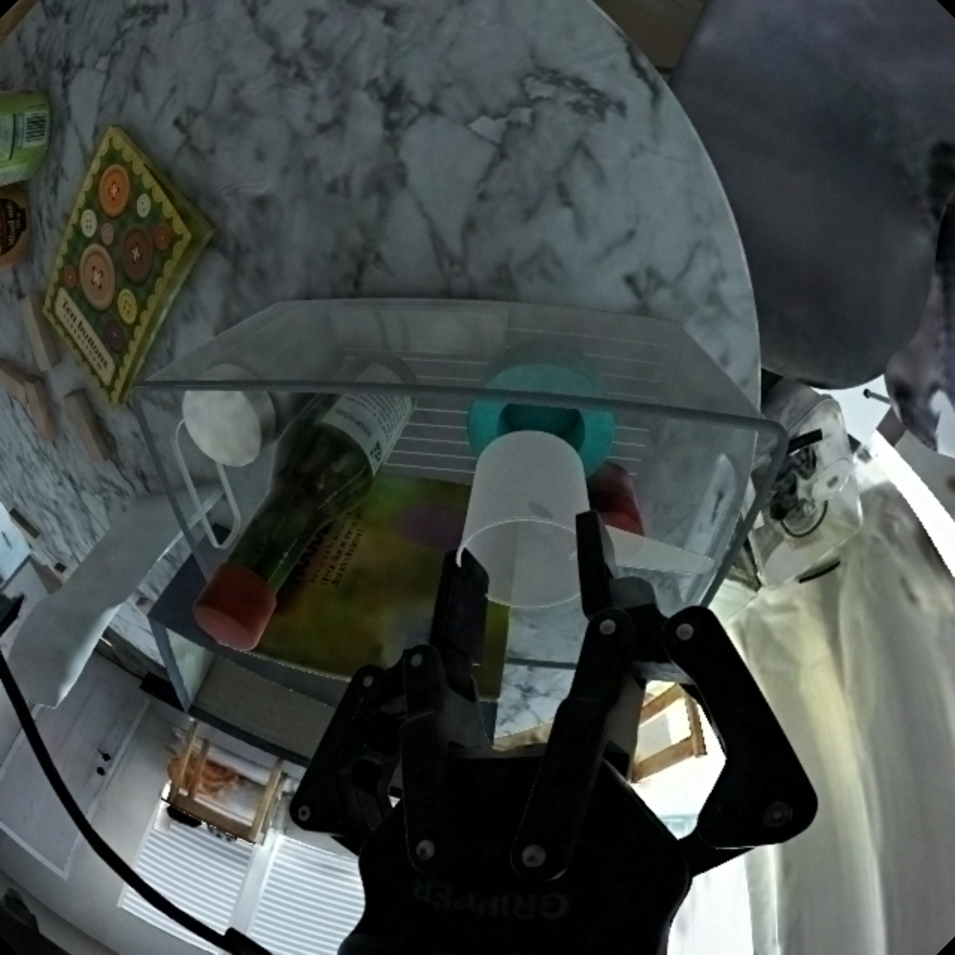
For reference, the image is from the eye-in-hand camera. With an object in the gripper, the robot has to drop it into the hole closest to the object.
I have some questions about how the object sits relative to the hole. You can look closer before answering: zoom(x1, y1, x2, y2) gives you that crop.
zoom(370, 280, 730, 640)
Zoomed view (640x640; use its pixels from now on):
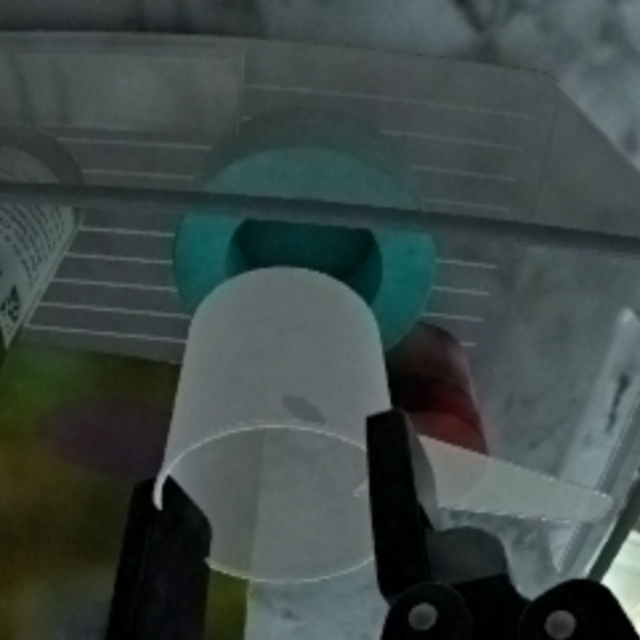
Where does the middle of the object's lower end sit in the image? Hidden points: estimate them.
[284, 344]
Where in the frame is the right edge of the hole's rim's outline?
[382, 275]
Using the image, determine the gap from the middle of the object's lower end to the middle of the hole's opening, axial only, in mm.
57.6 mm
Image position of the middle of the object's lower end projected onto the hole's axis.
[297, 391]
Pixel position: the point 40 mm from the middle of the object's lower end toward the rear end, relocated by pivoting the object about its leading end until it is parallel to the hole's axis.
[274, 465]
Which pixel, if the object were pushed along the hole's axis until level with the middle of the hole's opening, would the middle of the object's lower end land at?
[292, 229]
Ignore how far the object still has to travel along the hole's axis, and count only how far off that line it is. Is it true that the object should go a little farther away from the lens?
Yes
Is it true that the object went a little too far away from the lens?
No
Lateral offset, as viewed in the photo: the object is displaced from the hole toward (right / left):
Left
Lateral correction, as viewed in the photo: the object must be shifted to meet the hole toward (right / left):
Right
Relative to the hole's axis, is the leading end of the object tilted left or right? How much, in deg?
Left, 2 deg
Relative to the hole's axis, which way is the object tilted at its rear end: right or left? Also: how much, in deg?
Right, 2 deg
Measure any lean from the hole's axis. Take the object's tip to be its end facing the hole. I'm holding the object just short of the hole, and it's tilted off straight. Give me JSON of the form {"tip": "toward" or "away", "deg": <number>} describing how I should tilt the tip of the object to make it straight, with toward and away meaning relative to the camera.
{"tip": "away", "deg": 4}
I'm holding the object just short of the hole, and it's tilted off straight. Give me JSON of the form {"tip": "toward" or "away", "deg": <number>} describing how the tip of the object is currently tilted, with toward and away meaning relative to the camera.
{"tip": "toward", "deg": 4}
